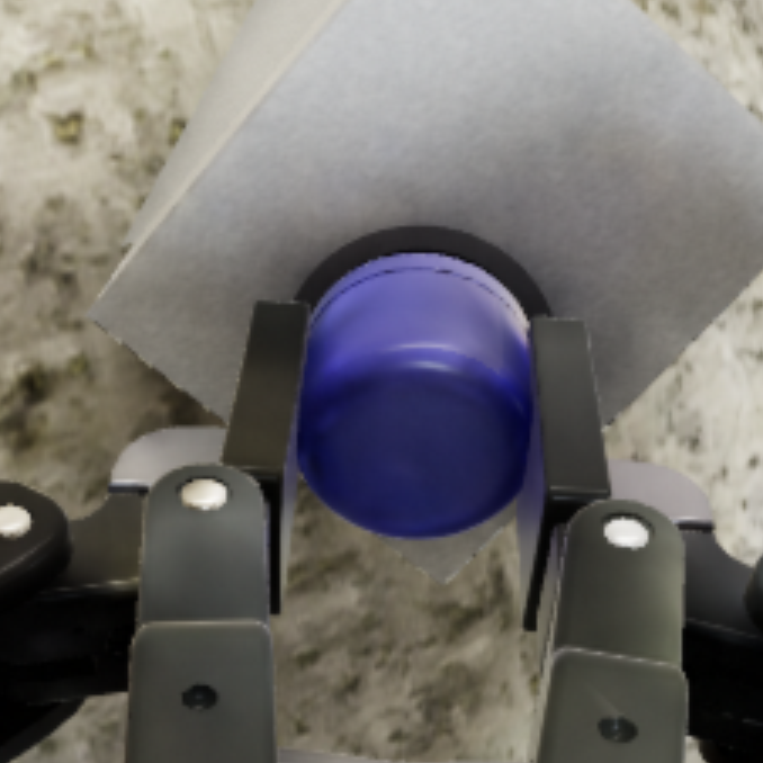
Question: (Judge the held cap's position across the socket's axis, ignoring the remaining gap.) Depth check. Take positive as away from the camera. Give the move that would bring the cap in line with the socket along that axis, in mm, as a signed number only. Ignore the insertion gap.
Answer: +3.3

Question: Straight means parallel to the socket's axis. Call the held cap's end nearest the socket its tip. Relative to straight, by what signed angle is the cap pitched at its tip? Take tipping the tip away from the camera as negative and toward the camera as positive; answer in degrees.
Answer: +10°

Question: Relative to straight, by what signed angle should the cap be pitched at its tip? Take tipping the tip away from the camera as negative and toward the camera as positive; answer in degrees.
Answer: -10°
